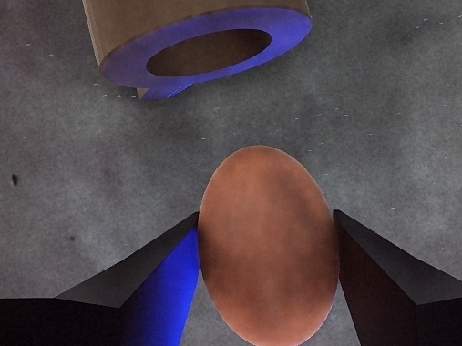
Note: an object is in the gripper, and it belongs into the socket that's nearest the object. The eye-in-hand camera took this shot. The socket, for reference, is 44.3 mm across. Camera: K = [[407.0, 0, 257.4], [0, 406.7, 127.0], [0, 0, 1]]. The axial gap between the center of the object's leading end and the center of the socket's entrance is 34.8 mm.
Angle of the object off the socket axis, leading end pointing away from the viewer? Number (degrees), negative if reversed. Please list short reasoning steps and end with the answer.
If it were straight, the object would be seen about 87° from end-on
It's seen about 72° from end-on
Its tail end leans 87 - 72 = 15° toward the viewer, so its leading end points away from the viewer
Answer: 15
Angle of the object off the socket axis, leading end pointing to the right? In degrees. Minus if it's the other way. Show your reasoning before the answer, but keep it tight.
Leading end at (251, 147)
50 mm back along its center line: (278, 306)
If it were straight, that would be at (290, 295)
The difference has a component of 14.8 px to the left
At about 3.21 px/mm, that's 14.8 / 3.21 = 4.6 mm
Its tail end leans asin(4.6 / 50) = 5° that way, so its leading end points to the right
Answer: 5
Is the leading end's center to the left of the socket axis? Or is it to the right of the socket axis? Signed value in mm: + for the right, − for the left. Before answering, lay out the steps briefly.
Leading end at (251, 147), socket at (210, 55)
Gap along the axis ≈ 34.8 mm
Pushed straight in, it lands at (225, 51)
Its miss has a component of 16.2 px to the right
Scale that way ≈ 2.88 px/mm
Offset = 16.2 / 2.88 = 5.6 mm
Answer: 5.6
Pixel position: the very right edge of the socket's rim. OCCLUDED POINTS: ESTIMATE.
(271, 39)
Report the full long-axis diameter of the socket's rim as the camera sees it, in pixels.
129 px
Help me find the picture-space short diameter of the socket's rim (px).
38 px
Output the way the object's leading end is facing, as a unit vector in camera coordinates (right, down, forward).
[-0.17, -0.92, 0.35]
